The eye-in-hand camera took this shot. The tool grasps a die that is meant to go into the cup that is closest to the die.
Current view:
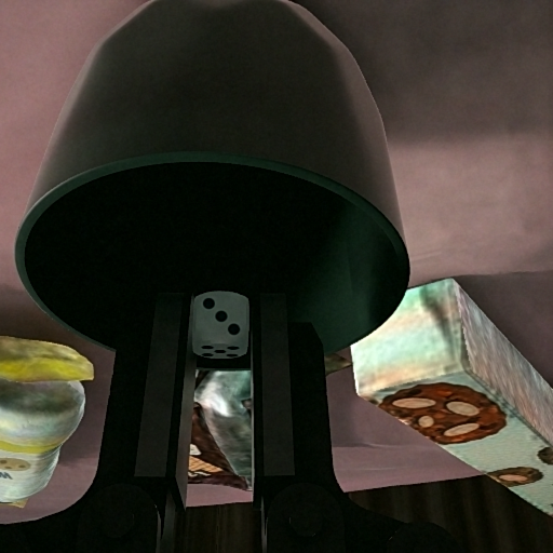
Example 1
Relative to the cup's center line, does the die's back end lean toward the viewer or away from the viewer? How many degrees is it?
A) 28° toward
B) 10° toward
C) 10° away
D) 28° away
C
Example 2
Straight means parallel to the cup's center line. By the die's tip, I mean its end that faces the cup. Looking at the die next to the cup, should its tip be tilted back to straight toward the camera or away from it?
Its tip should be tilted back away from the camera.
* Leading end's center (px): [221, 300]
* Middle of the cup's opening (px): [216, 290]
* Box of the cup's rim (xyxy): [24, 161, 399, 368]
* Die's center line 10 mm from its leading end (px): [220, 348]
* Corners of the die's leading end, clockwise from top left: [194, 289], [249, 291], [246, 310], [195, 308]
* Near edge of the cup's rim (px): [223, 162]
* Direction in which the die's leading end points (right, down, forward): [-0.01, -0.92, 0.40]
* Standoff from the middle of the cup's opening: 1.8 mm
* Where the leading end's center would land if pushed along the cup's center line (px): [222, 292]
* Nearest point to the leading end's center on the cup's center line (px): [215, 297]
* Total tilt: 10°
